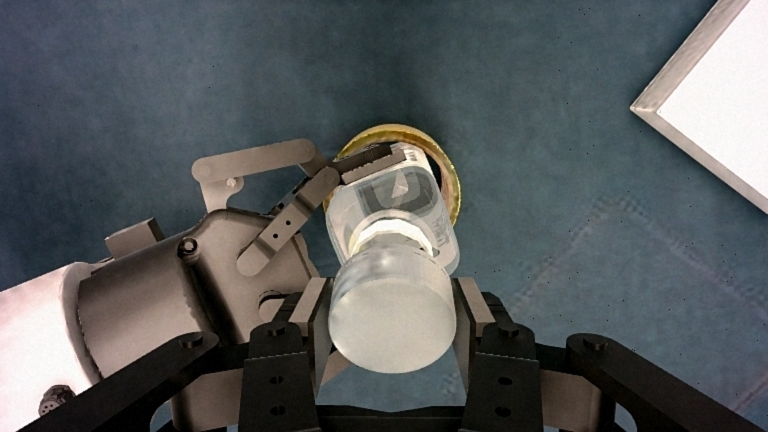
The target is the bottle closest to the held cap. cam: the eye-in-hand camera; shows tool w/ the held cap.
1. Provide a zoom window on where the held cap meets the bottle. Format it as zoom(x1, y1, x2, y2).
zoom(310, 170, 550, 410)
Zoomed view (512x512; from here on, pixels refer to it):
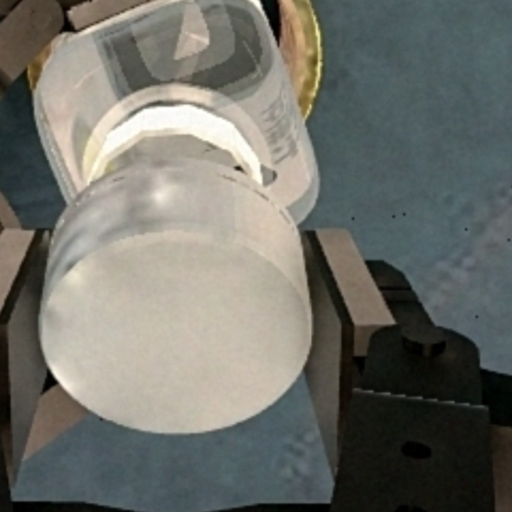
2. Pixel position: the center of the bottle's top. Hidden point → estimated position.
(174, 214)
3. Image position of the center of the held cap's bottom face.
(175, 262)
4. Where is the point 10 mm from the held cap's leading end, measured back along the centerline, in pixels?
(175, 304)
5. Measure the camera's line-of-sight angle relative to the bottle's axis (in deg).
22
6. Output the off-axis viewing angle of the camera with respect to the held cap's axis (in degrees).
38
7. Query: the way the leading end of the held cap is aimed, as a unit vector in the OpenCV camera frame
[0.02, -0.48, 0.87]
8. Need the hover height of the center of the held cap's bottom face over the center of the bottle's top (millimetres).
27.4
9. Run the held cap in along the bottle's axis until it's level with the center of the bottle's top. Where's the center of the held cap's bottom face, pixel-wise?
(177, 200)
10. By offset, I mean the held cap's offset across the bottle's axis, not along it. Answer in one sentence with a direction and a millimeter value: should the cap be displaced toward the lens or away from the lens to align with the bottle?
It should be displaced 2.7 mm away from the lens.
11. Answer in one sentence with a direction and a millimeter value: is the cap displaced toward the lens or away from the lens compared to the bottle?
It is displaced 2.7 mm toward the lens.
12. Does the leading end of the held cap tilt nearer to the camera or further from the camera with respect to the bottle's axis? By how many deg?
14° nearer
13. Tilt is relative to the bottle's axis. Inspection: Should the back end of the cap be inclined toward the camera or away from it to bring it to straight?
The back end should be inclined 14° toward the camera.
